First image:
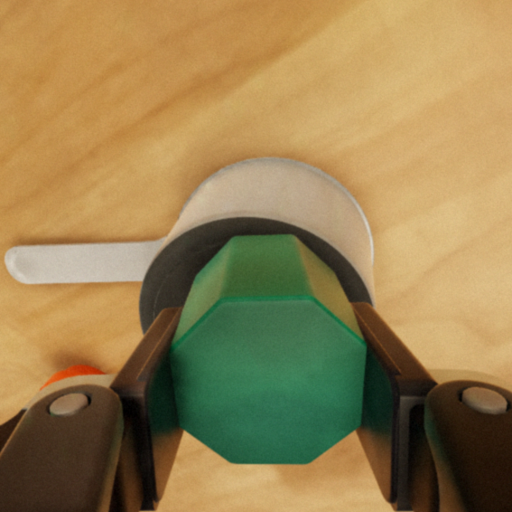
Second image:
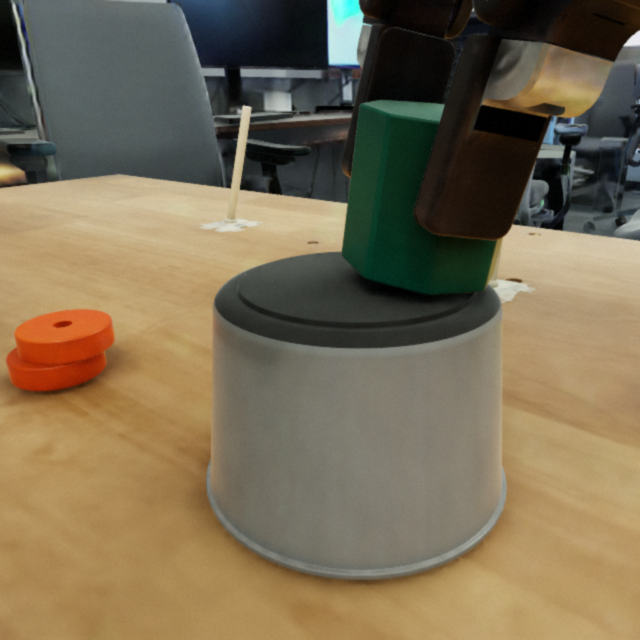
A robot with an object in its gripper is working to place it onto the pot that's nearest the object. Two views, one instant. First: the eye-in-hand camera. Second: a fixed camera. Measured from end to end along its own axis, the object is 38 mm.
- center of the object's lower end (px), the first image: [264, 299]
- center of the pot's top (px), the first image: [249, 336]
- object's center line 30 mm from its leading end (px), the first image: [266, 364]
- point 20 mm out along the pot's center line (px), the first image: [238, 382]
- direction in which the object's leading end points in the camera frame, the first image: [0.05, -0.35, 0.93]
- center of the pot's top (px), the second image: [355, 280]
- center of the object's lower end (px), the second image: [417, 264]
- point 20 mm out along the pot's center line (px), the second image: [356, 203]
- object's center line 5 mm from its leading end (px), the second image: [420, 246]
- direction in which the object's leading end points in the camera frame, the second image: [-0.10, 0.89, 0.45]
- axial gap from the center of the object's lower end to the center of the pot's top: 4 mm
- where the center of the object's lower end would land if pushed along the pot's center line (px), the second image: [416, 278]
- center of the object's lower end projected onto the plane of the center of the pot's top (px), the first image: [265, 293]
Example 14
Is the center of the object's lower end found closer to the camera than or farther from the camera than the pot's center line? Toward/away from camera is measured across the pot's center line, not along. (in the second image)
farther
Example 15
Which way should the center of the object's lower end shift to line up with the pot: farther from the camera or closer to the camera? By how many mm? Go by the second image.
closer, 2 mm
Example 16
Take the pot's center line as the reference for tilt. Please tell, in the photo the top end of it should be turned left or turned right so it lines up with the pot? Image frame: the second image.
left
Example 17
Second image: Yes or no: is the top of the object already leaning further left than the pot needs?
no
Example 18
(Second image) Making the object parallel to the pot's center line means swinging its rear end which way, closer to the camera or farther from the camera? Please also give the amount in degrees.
farther, 5 degrees
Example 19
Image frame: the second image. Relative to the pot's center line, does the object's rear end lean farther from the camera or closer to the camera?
closer
